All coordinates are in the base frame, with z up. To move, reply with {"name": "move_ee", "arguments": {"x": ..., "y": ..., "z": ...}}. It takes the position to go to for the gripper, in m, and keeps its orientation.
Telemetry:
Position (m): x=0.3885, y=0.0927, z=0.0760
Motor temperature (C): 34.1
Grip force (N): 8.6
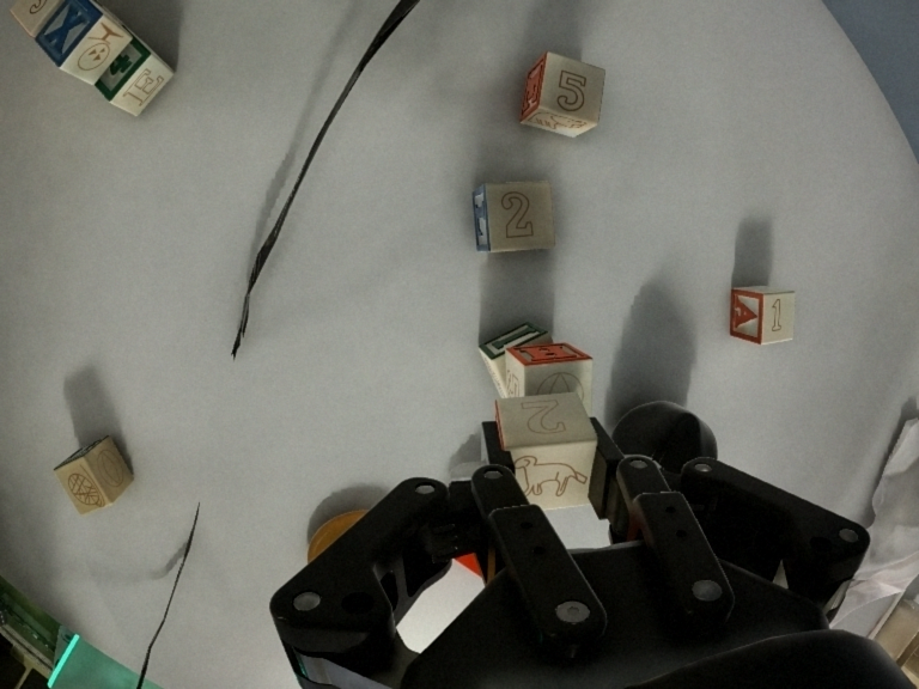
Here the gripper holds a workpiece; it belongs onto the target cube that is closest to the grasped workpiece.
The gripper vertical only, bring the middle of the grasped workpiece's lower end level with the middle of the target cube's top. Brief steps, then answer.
Now at x=0.3885, y=0.0927, z=0.0760
Move by x=0.0000, y=0.0000, z=-0.0089
x: 0.3885 + 0.0000 = 0.3885
y: 0.0927 + 0.0000 = 0.0927
z: 0.0760 - 0.0089 = 0.0671
Final answer: {"name": "move_ee", "arguments": {"x": 0.3885, "y": 0.0927, "z": 0.0671}}
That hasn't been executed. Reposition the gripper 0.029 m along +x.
{"name": "move_ee", "arguments": {"x": 0.4175, "y": 0.0927, "z": 0.0760}}
